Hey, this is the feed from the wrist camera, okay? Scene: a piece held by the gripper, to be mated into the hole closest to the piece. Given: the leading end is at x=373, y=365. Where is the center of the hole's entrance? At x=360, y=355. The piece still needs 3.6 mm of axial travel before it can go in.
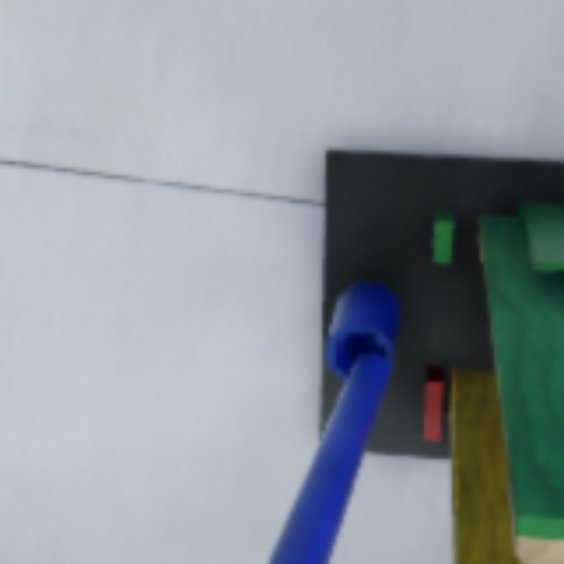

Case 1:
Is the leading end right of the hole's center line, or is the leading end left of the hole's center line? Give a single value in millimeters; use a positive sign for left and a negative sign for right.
-4
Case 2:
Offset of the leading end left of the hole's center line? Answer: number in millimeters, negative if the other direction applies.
-4
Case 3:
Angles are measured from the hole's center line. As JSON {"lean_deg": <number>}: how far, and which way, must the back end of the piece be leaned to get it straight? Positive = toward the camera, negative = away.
{"lean_deg": -4.3}
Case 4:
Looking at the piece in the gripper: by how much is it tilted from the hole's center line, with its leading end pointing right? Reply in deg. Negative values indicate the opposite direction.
+4.7
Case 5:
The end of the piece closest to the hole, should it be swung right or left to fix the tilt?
It should be swung left.
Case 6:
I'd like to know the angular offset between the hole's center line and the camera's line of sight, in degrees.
26.5
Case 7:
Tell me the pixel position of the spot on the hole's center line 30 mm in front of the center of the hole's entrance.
x=348, y=413
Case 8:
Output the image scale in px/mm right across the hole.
3.8
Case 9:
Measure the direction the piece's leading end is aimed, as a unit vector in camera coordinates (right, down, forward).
[0.18, -0.16, 0.97]
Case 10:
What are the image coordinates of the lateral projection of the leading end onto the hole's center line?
x=359, y=361
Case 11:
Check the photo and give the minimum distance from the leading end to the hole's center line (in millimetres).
4
